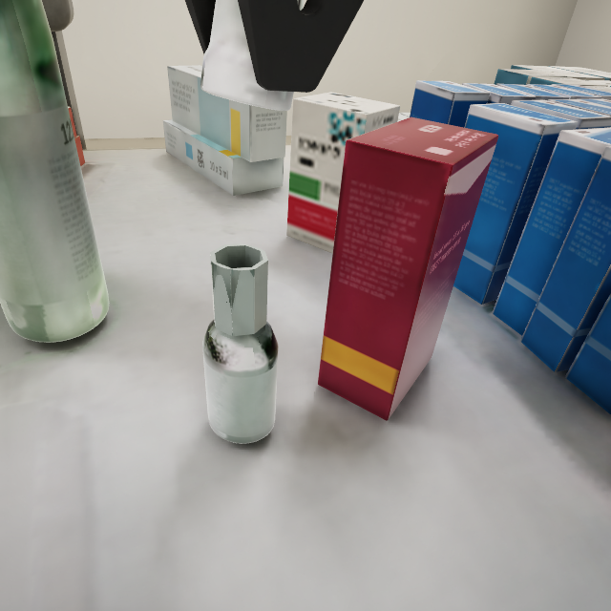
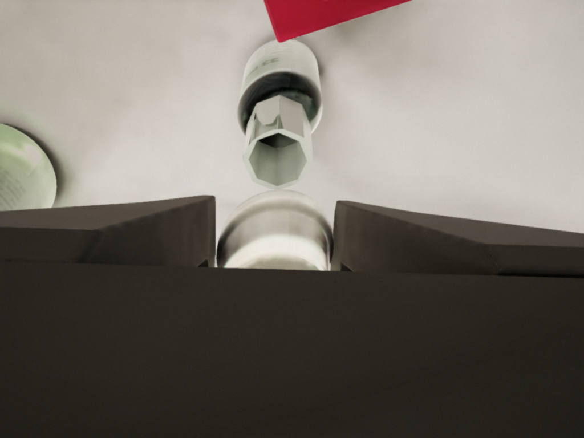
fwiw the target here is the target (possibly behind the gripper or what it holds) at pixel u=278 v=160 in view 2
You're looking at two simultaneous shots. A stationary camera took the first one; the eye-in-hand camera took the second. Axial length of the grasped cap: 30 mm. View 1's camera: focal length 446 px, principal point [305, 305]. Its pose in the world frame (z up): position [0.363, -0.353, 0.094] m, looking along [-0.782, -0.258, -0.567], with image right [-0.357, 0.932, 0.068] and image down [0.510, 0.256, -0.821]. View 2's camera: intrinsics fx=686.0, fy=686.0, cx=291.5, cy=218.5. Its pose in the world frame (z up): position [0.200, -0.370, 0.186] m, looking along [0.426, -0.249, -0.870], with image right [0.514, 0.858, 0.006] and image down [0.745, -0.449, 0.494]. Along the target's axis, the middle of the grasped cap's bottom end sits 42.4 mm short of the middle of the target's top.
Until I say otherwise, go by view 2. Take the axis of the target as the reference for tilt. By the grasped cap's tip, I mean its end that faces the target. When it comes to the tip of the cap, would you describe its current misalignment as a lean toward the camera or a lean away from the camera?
Away
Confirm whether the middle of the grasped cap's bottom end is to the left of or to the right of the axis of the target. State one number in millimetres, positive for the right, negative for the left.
0
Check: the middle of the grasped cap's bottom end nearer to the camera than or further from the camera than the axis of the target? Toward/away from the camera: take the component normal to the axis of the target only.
nearer
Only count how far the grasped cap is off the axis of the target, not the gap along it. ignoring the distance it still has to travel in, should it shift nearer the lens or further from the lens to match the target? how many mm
further from the lens, 3 mm
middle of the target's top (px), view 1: [239, 256]
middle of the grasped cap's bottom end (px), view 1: [245, 100]
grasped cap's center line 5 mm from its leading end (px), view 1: [248, 77]
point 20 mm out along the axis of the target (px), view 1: [237, 190]
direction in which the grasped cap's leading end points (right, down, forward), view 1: [-0.22, 0.86, 0.46]
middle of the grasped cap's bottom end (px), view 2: [275, 239]
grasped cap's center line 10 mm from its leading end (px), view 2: [274, 258]
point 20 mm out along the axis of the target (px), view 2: [277, 197]
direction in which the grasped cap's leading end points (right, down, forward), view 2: [-0.01, -0.32, 0.95]
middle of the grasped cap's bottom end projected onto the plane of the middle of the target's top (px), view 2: [278, 150]
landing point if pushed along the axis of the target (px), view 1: [246, 254]
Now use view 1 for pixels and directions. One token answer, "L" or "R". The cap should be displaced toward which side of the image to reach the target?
L
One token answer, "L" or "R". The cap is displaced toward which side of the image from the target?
R
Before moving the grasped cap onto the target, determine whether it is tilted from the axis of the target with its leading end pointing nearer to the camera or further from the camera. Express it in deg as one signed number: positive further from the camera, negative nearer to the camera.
-5
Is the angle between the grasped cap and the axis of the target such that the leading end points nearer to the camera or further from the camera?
nearer
